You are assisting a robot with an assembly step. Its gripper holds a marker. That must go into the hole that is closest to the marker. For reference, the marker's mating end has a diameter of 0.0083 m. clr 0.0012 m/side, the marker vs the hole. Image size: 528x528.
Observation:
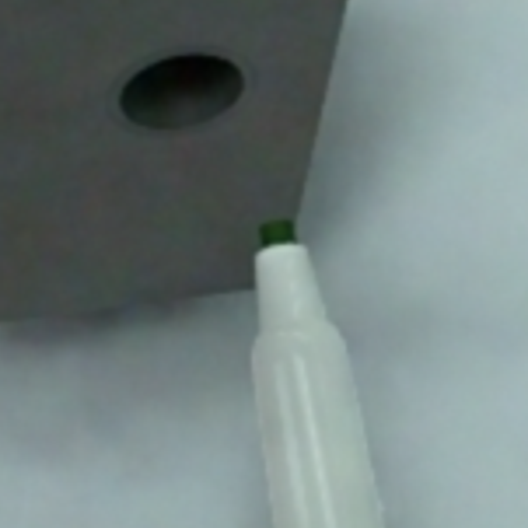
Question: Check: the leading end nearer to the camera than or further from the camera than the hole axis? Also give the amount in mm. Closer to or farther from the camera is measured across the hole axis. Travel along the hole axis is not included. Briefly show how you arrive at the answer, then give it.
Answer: Leading end at (276, 226), hole at (181, 92)
Gap along the axis ≈ 13.5 mm
Pushed straight in, it lands at (243, 93)
Its miss has a component of 14.8 px further from the camera
Scale that way ≈ 6.64 px/mm
Offset = 14.8 / 6.64 = 2.2 mm
Final answer: Further, 2.2 mm
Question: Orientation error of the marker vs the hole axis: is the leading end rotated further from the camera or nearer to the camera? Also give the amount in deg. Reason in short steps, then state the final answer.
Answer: Leading end at (276, 226)
20 mm back along its center line: (317, 460)
If it were straight, that would be at (330, 447)
The difference has a component of 12.3 px further from the camera
At about 4.84 px/mm, that's 12.3 / 4.84 = 2.5 mm
Its rear end leans asin(2.5 / 20) = 7° that way, so its leading end points nearer to the camera
Final answer: Nearer, 7 degrees
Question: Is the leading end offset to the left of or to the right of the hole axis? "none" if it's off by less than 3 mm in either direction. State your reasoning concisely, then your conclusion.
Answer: Leading end at (276, 226), hole at (181, 92)
Gap along the axis ≈ 13.5 mm
Pushed straight in, it lands at (243, 93)
Its miss has a component of 59.8 px to the right
Scale that way ≈ 11.74 px/mm
Offset = 59.8 / 11.74 = 5.1 mm
Final answer: Right
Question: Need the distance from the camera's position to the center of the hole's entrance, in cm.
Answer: 14.8 cm
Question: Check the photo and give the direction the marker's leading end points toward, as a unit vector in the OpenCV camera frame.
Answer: [-0.15, -0.92, 0.35]
